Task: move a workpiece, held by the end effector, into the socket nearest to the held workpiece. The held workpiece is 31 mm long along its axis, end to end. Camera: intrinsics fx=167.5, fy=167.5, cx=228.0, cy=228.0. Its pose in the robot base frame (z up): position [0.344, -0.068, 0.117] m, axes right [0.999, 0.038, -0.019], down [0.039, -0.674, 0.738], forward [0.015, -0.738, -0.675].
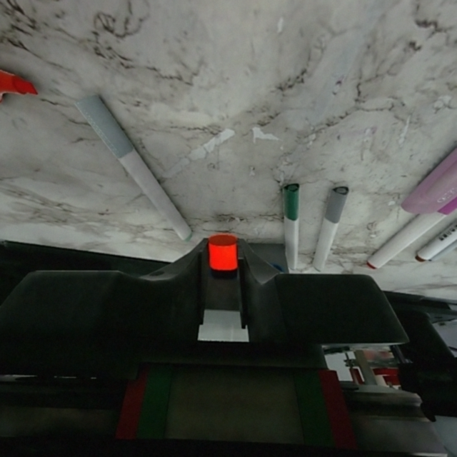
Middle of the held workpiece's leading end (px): [224, 262]
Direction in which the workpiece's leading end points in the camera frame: [0.03, 0.76, 0.65]
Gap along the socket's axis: 8.7 mm
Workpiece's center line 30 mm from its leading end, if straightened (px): [222, 243]
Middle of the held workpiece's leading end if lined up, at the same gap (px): [224, 266]
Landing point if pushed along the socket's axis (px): [224, 267]
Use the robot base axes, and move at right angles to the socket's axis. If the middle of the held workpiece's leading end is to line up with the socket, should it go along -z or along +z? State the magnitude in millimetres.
+z, 3.5 mm
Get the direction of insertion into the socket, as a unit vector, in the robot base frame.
[0.07, -1.00, 0.00]
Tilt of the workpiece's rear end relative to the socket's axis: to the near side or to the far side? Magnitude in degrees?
Far side, 7 degrees
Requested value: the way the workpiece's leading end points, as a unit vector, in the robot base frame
[0.07, -0.99, 0.12]
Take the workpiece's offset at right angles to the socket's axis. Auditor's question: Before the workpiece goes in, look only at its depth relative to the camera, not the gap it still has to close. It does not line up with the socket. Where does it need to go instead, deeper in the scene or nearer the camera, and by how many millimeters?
Nearer the camera, 3.5 mm
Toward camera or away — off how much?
3.5 mm away from the camera.
